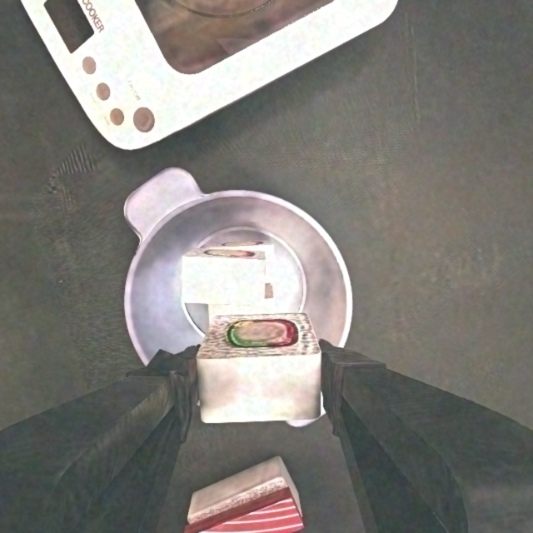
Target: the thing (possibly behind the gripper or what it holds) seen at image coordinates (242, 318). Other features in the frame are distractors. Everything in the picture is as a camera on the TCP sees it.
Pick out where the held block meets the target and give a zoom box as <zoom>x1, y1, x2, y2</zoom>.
<zoom>190, 240, 360, 410</zoom>
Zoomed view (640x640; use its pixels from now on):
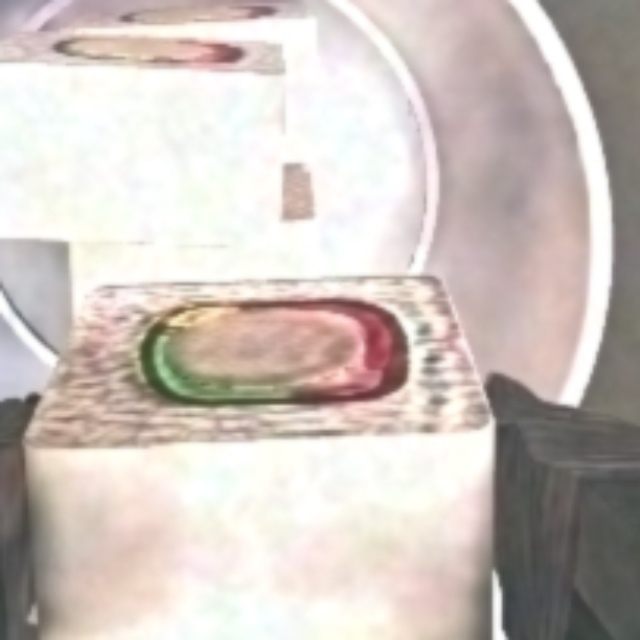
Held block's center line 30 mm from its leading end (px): (269, 518)
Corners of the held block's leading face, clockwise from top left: (92, 284), (438, 273), (439, 454), (104, 465)
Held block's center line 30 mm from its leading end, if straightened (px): (277, 496)
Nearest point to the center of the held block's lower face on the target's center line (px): (180, 440)

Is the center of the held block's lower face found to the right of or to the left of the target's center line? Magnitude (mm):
Right, 9.4 mm

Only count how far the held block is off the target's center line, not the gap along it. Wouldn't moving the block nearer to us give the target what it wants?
No

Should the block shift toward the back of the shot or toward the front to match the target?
Toward the back

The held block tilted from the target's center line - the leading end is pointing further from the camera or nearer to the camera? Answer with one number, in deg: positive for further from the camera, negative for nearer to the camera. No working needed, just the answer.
-4
